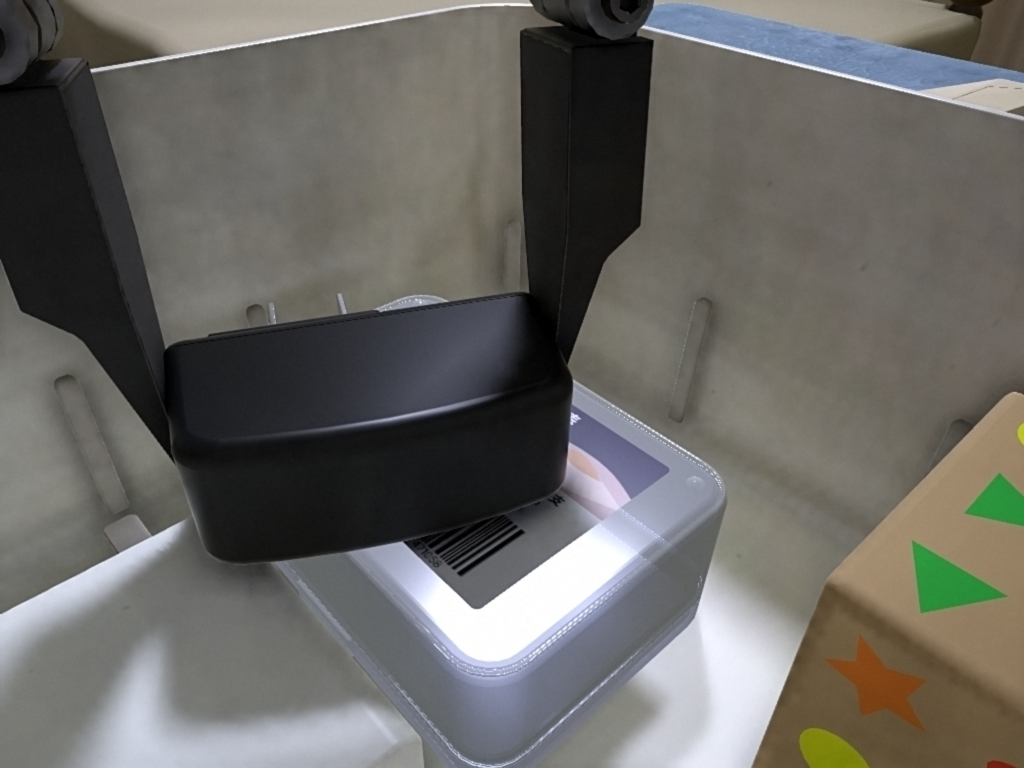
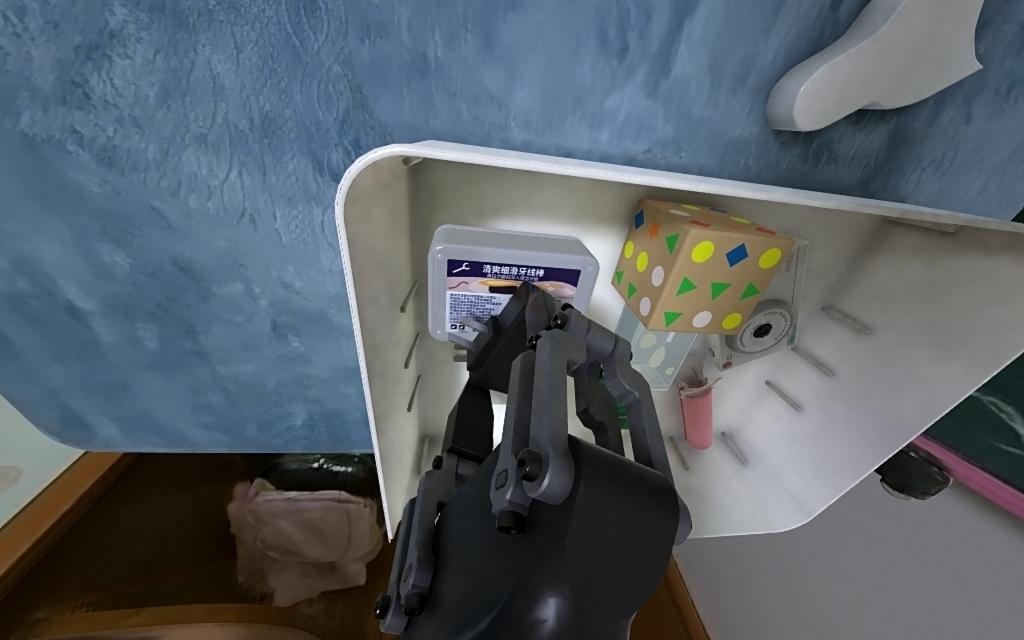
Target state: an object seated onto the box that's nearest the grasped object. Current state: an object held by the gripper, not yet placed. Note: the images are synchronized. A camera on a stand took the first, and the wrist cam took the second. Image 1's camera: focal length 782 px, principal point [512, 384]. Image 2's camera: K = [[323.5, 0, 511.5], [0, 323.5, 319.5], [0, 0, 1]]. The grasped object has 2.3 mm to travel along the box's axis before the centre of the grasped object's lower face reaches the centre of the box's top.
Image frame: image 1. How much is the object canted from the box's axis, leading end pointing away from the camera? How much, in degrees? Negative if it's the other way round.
1
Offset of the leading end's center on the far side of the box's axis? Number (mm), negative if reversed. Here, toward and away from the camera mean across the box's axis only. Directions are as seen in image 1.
-14
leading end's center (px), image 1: [385, 477]
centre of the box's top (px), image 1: [447, 429]
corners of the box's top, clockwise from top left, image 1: [185, 382], [426, 283], [747, 483], [484, 696]
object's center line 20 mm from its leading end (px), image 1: [375, 382]
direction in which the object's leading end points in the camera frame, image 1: [-0.02, 0.79, 0.61]
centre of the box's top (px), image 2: [512, 302]
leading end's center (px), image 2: [517, 330]
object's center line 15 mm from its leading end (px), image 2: [521, 346]
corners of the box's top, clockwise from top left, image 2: [427, 243], [604, 258], [576, 347], [428, 341]
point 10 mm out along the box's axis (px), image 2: [514, 312]
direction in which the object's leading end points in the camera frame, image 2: [-0.12, -0.56, 0.82]
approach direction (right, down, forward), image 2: [-0.11, -0.55, 0.83]
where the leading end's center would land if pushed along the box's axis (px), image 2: [516, 328]
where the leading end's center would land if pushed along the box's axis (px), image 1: [386, 487]
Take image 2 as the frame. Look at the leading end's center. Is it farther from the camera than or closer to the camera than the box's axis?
farther
